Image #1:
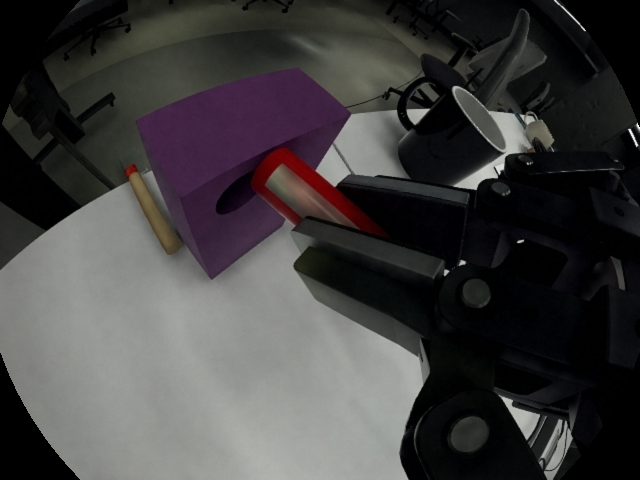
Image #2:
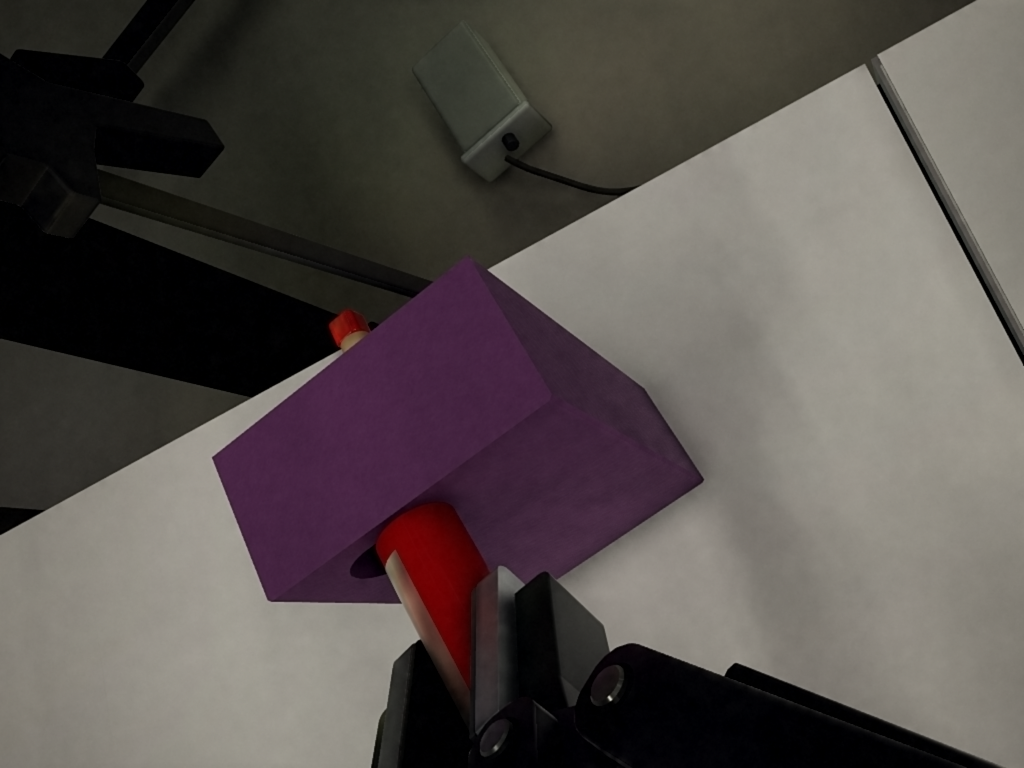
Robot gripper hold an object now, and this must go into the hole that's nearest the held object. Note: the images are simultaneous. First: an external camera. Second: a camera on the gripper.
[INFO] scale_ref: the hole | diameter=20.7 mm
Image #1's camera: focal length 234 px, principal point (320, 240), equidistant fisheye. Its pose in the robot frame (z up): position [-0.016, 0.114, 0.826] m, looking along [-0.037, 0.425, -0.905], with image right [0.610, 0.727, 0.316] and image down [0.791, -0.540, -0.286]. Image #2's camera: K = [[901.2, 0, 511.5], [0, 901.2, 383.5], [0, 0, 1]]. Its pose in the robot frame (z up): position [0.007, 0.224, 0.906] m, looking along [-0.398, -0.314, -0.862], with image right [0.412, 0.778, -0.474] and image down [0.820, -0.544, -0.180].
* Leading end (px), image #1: (270, 169)
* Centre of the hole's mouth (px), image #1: (242, 192)
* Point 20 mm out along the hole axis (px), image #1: (281, 240)
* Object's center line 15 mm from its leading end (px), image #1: (306, 199)
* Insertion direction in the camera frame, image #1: [-0.65, -0.76, 0.01]
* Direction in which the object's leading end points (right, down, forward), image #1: [-0.75, -0.66, 0.06]
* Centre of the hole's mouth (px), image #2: (400, 550)
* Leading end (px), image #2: (415, 529)
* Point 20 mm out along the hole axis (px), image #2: (443, 643)
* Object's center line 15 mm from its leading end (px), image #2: (451, 596)
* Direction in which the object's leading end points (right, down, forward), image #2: [-0.48, -0.70, 0.53]
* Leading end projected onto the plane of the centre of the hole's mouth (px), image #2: (412, 523)
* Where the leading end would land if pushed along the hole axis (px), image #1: (267, 166)

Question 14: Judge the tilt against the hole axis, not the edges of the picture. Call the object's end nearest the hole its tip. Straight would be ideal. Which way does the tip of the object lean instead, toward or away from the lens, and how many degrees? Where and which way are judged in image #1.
Away from the lens, 3°

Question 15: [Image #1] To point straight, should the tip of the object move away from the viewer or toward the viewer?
toward

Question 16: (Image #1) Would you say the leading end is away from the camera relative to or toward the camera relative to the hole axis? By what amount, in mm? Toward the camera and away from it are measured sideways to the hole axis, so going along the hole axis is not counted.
Toward, 3.2 mm

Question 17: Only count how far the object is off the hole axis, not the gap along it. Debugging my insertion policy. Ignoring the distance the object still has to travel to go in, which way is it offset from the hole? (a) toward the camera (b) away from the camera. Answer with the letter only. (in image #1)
a

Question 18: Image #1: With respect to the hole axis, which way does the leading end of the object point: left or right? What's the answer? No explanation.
Left

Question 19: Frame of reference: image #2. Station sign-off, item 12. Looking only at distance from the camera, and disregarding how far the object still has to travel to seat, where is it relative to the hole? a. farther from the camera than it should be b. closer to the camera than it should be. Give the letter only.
b
